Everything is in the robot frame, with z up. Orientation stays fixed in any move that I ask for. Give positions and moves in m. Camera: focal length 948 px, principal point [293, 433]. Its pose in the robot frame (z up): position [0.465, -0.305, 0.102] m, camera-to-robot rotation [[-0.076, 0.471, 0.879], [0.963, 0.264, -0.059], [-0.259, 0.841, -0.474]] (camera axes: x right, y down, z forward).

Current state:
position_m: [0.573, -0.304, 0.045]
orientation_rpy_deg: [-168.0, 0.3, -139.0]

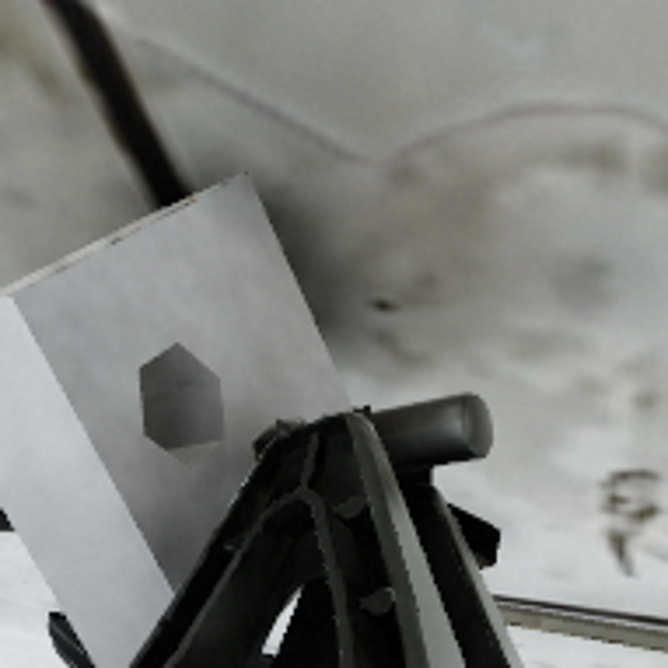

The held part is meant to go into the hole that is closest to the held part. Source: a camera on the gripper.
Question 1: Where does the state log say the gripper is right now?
[0.573, -0.304, 0.045]
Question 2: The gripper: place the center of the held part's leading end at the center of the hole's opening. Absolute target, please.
[0.569, -0.318, 0.042]
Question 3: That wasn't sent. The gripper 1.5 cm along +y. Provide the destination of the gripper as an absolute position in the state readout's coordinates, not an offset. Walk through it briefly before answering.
Now at [0.573, -0.304, 0.045]
Move by [0.000, 0.015, 0.000]
x: 0.573 + 0.000 = 0.573
y: -0.304 + 0.015 = -0.289
z: 0.045 + 0.000 = 0.045
=> [0.573, -0.289, 0.045]
